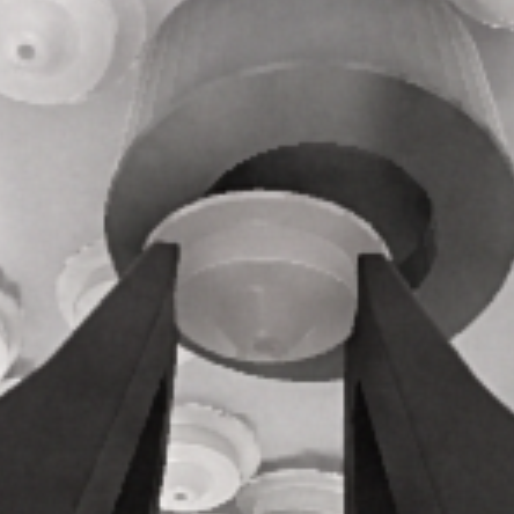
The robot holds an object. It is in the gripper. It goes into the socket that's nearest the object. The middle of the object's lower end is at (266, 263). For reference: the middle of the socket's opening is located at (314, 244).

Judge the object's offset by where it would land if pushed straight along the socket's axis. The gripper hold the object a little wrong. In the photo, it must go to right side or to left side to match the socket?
Right side
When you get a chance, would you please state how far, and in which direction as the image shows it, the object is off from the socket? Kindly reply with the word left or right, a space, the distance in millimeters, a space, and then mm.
left 6 mm
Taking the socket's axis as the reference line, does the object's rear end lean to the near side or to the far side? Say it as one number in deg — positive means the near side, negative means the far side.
-12
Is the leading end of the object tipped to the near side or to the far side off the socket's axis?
near side
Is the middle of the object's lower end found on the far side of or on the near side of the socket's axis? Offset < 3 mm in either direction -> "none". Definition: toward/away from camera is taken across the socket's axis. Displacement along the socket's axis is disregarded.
none
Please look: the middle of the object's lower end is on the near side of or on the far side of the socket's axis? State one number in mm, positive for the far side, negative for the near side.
0
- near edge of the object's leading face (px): (264, 183)
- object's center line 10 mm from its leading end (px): (263, 335)
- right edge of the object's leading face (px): (391, 263)
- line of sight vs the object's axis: 54°
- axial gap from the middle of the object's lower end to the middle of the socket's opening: 4 mm
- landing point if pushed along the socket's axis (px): (267, 241)
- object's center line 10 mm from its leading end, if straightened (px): (265, 323)
